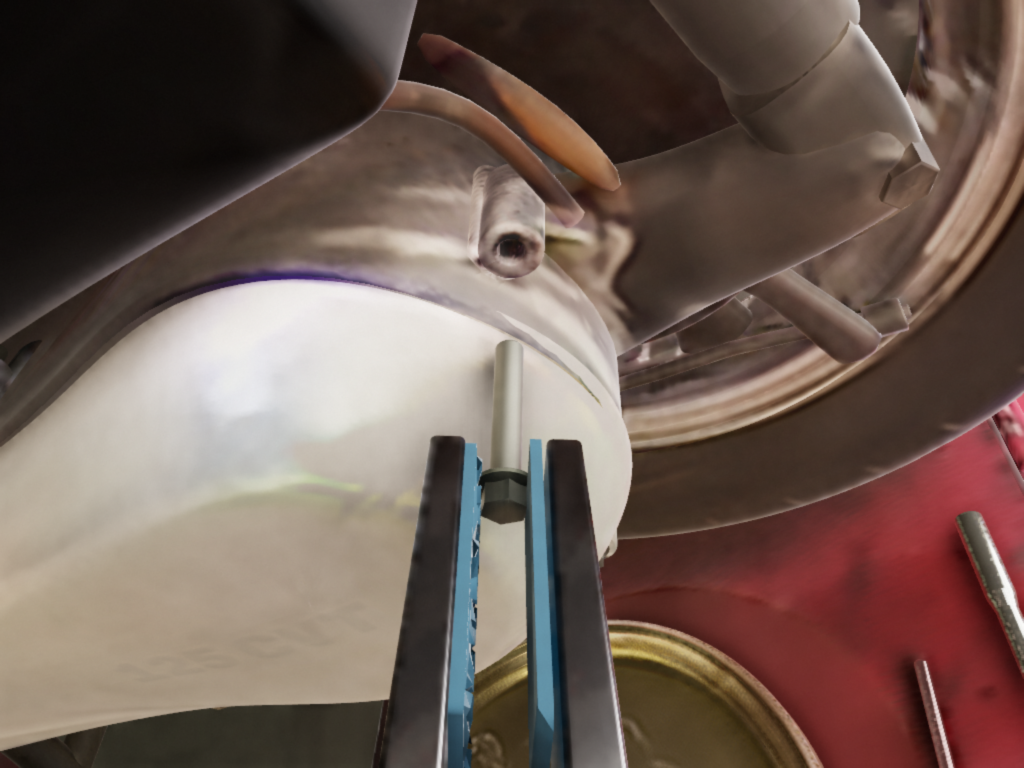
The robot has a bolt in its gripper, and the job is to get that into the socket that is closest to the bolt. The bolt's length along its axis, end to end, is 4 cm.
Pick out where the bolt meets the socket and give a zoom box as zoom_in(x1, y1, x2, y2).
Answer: zoom_in(360, 210, 640, 490)
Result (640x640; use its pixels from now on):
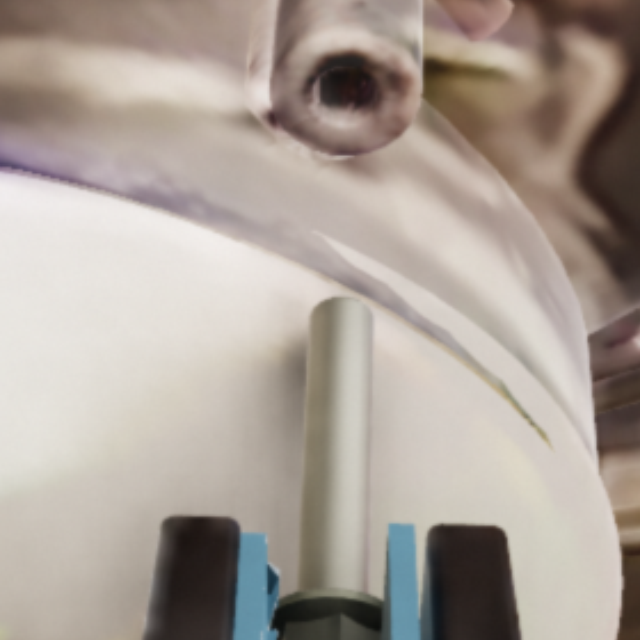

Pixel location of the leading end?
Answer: [341, 314]

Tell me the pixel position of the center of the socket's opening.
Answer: [345, 97]

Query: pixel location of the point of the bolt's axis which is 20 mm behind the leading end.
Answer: [336, 489]

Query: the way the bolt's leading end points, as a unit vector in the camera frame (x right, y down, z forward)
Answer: [0.02, -0.77, 0.63]

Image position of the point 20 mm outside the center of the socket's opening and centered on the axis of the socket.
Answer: [334, 227]

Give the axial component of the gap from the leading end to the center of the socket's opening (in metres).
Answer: 0.0220

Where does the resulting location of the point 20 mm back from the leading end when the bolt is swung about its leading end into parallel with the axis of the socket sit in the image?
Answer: [330, 471]

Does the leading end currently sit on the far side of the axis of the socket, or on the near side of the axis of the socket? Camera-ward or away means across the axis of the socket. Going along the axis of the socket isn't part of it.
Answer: far side

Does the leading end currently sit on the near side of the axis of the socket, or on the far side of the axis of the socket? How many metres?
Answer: 0.0085 m to the far side

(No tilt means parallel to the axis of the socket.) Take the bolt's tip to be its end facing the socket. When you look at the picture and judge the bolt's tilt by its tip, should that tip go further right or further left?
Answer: The tip should go further right.

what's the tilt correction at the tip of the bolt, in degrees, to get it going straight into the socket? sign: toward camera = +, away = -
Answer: -7°

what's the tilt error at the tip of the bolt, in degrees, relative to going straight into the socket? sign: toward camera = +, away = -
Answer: +7°

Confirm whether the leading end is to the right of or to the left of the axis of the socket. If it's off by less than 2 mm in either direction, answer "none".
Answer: none

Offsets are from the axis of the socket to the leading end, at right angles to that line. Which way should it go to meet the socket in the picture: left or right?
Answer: Left

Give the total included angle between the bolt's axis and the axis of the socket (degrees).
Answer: 7
